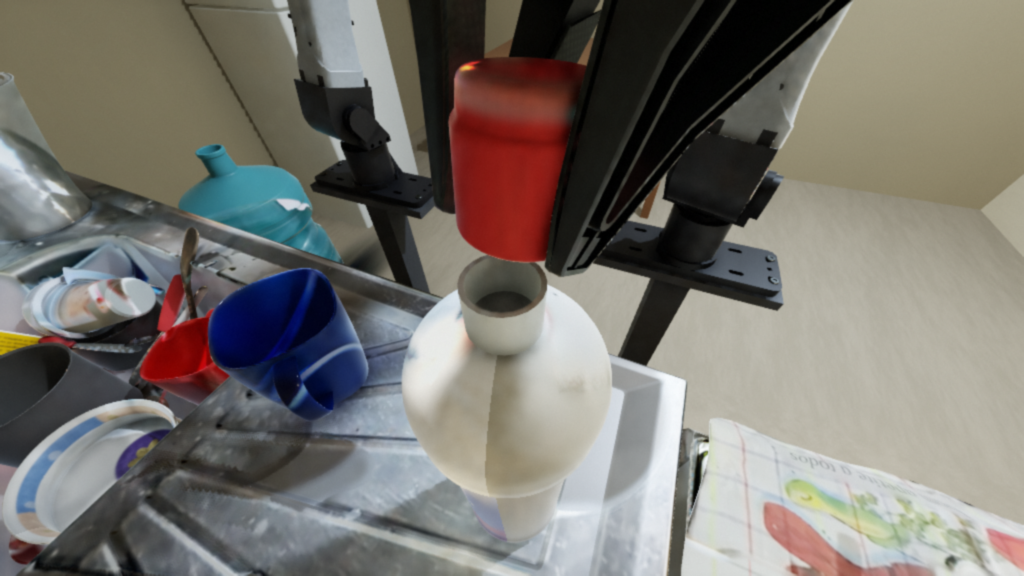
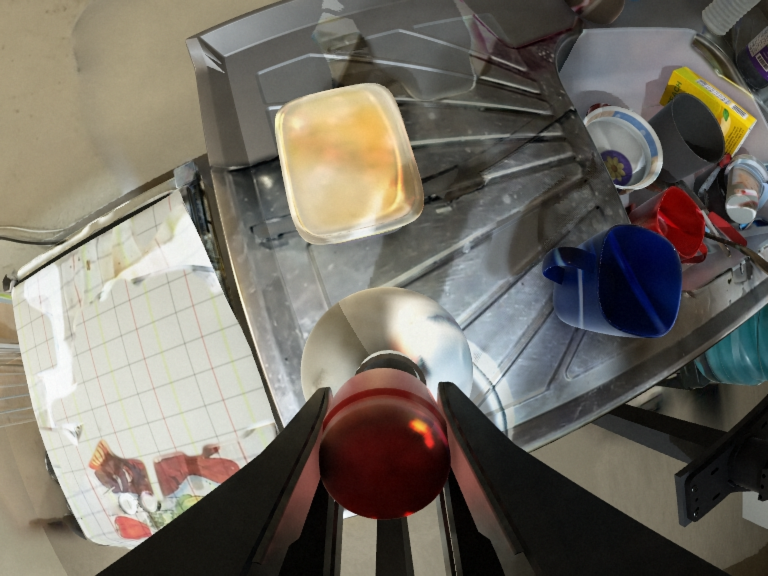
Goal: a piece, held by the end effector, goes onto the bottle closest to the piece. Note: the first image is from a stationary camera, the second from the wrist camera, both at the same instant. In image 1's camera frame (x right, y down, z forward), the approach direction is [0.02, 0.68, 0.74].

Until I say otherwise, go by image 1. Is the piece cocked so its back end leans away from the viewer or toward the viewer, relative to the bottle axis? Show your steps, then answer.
If it were straight, the piece would be seen about 53° from end-on
It's seen about 57° from end-on
Its back end leans 57 - 53 = 4° away from the viewer, so its leading end points toward the viewer
=> Away

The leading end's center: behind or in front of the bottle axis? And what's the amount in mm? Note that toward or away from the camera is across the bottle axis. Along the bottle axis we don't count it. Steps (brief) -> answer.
Leading end at [521, 226], bottle at [502, 282]
Gap along the axis ≈ 15.0 mm
Pushed straight on, it lands at [521, 274]
Its miss has a component of 7.5 px away from the viewer
Scale that way ≈ 2.85 px/mm
Offset = 7.5 / 2.85 = 2.6 mm
=> Behind, 2.6 mm

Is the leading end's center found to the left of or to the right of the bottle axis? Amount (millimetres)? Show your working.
Leading end at [521, 226], bottle at [502, 282]
Gap along the axis ≈ 15.0 mm
Pushed straight on, it lands at [521, 274]
Its miss has a component of 18.8 px to the right
Scale that way ≈ 3.97 px/mm
Offset = 18.8 / 3.97 = 4.7 mm
=> Right, 4.7 mm
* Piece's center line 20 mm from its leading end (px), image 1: [528, 130]
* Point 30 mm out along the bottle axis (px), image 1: [496, 168]
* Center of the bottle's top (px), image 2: [389, 390]
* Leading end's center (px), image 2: [384, 419]
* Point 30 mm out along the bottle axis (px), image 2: [391, 412]
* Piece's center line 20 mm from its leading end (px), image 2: [384, 449]
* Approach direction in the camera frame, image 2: [0.00, 0.10, 0.99]
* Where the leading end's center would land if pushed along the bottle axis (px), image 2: [383, 407]
